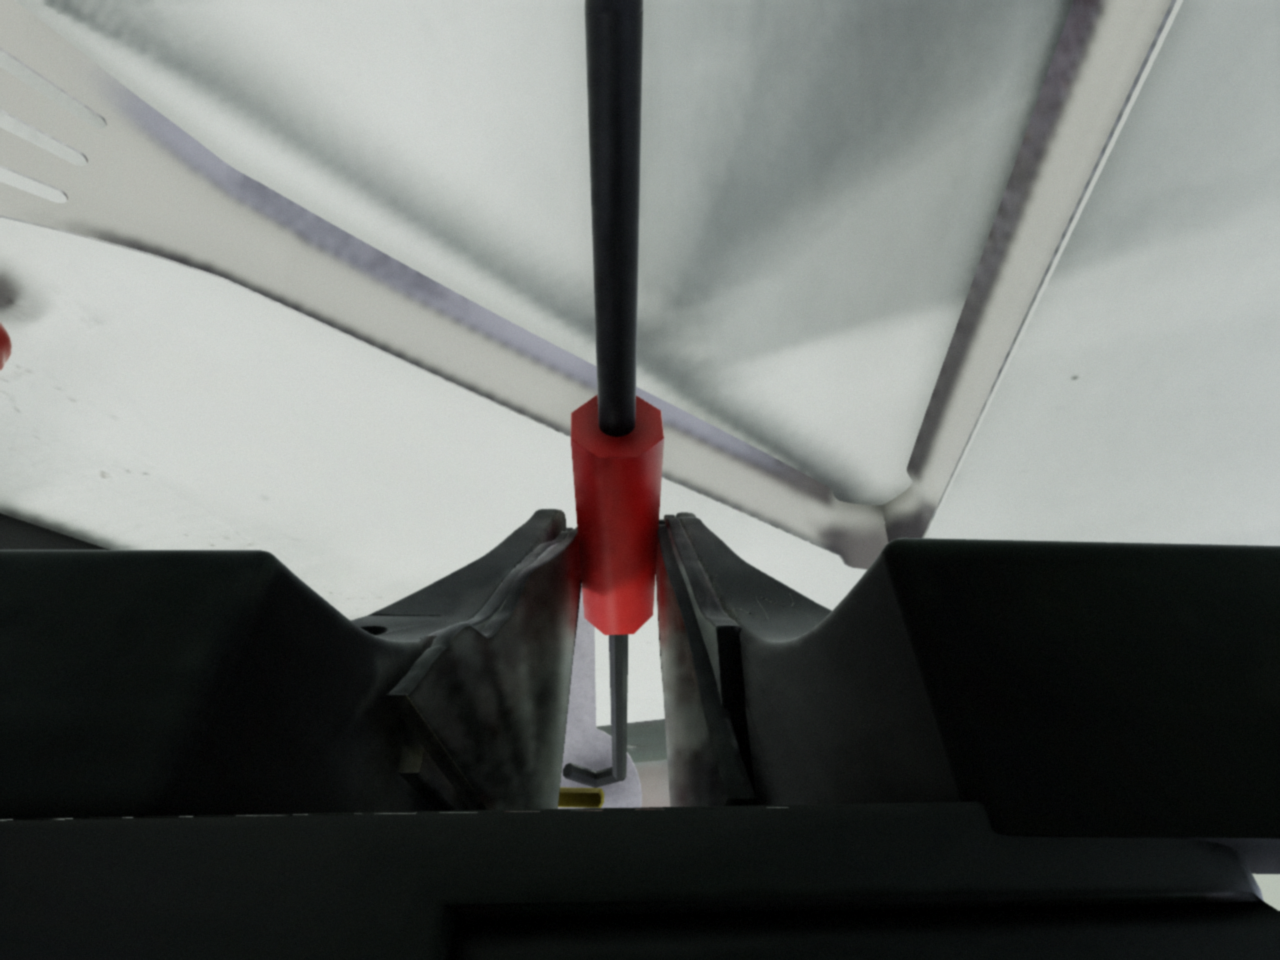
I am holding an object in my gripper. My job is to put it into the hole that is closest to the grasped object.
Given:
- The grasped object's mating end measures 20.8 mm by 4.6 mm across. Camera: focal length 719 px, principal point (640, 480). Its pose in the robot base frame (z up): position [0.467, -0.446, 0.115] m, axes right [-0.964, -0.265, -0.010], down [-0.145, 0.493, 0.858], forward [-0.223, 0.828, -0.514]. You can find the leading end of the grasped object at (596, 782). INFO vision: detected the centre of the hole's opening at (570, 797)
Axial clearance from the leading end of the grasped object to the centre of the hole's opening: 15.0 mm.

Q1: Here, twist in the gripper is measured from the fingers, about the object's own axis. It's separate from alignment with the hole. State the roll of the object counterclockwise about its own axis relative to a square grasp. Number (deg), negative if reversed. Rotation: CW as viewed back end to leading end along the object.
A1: 3
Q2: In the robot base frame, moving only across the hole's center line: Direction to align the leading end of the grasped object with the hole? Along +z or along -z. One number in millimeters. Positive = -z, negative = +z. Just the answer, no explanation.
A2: -3.1
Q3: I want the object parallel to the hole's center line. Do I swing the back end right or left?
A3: right
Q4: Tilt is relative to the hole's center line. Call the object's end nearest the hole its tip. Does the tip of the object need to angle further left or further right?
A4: Further left
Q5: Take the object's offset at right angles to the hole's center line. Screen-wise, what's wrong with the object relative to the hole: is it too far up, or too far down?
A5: It's too far up on the screen.
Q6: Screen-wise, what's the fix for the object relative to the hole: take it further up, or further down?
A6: Take it further down on the screen.
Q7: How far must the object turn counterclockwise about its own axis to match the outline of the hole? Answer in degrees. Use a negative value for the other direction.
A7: -3
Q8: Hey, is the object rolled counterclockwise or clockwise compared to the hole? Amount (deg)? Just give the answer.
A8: counterclockwise, 3 degrees
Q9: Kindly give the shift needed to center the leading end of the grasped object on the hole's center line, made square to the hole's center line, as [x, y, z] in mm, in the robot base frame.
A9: [8.9, 1.8, 3.1]
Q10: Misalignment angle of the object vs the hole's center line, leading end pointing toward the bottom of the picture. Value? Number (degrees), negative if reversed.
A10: 10
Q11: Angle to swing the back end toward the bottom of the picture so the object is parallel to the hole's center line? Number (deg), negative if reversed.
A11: 10
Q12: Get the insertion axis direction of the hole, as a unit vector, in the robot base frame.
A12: [-0.20, 0.98, 0.00]
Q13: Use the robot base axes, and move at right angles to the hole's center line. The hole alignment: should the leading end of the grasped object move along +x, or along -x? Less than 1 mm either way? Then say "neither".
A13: +x
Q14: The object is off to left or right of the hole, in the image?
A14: Right
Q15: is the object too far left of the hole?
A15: no
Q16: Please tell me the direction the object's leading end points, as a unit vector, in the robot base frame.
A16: [-0.24, 0.95, 0.18]
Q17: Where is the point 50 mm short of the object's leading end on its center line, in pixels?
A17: (592, 722)
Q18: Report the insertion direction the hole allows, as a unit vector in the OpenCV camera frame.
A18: [-0.06, 0.51, 0.86]
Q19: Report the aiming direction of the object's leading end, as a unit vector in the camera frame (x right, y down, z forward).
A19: [-0.02, 0.66, 0.75]
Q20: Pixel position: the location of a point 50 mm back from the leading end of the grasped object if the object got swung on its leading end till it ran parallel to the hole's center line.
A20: (598, 754)
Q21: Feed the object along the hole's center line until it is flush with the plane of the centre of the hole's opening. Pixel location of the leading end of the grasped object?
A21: (596, 788)
